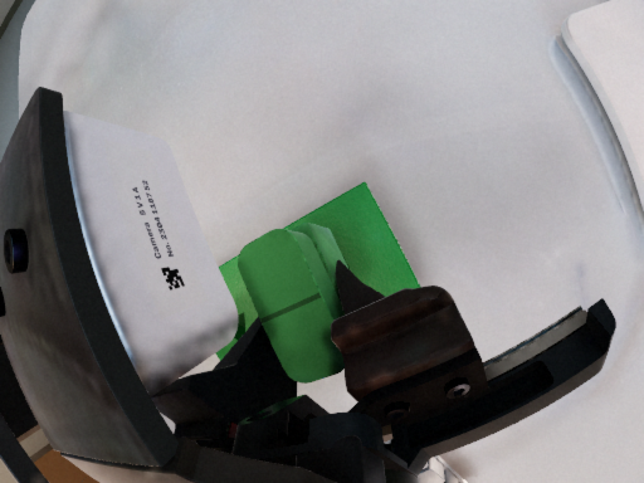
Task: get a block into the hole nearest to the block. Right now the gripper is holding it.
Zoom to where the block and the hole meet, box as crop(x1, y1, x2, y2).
crop(240, 130, 490, 380)
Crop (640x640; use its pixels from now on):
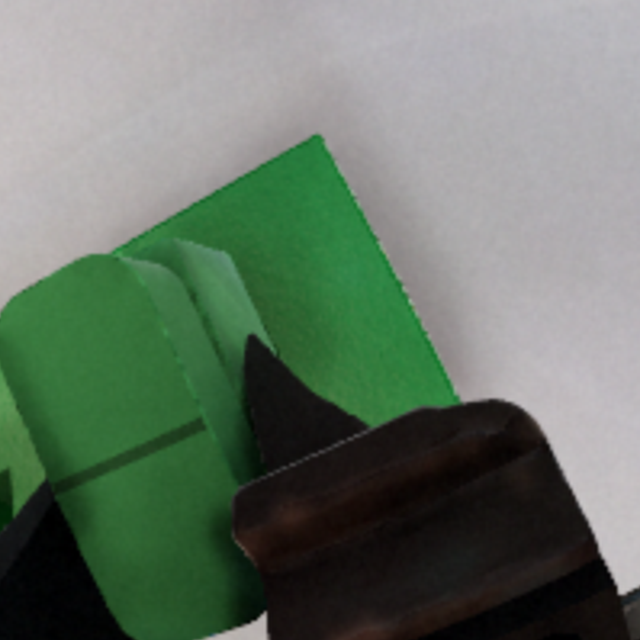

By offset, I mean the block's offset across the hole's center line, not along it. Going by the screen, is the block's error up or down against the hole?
The error is up on the screen.

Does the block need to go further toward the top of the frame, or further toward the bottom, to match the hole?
Further toward the bottom

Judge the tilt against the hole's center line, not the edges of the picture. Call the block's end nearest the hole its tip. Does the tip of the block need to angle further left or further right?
Further left

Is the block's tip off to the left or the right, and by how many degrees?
The right, 4.7°

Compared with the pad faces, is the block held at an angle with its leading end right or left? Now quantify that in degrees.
left, 0.3 degrees

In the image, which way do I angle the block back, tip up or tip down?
Tip up

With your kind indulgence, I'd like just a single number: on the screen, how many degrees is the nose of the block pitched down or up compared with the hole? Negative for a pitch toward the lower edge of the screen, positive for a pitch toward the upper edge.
-9.7°
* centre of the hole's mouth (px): [228, 394]
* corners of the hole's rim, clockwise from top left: [110, 310], [222, 248], [346, 476], [233, 526]
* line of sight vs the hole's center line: 19.0 degrees
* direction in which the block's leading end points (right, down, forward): [0.28, 0.04, 0.96]
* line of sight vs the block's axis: 16.6 degrees
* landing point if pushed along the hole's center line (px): [240, 389]
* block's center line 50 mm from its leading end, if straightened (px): [168, 504]
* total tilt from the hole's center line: 10.8 degrees
